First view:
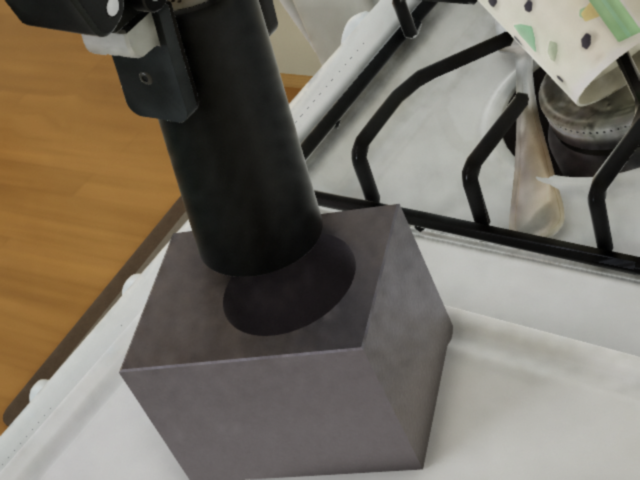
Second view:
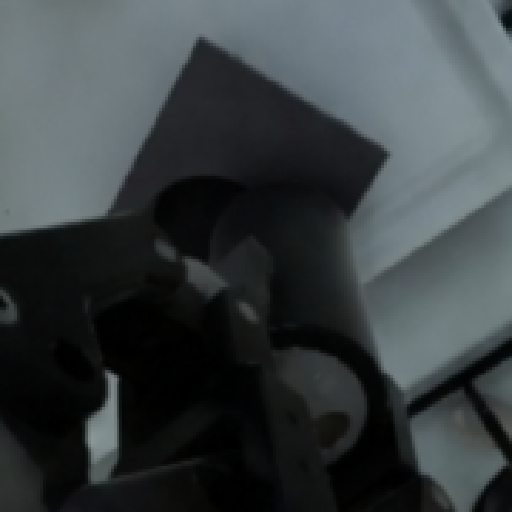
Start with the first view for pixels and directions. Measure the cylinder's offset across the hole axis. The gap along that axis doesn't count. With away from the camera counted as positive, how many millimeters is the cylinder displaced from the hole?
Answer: 22.2 mm

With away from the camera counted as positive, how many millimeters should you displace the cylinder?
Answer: -22.2 mm

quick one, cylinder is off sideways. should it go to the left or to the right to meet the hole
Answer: to the right

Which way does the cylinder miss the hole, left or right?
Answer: left

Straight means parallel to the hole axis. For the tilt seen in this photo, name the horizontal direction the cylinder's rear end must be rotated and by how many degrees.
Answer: Left, 9°
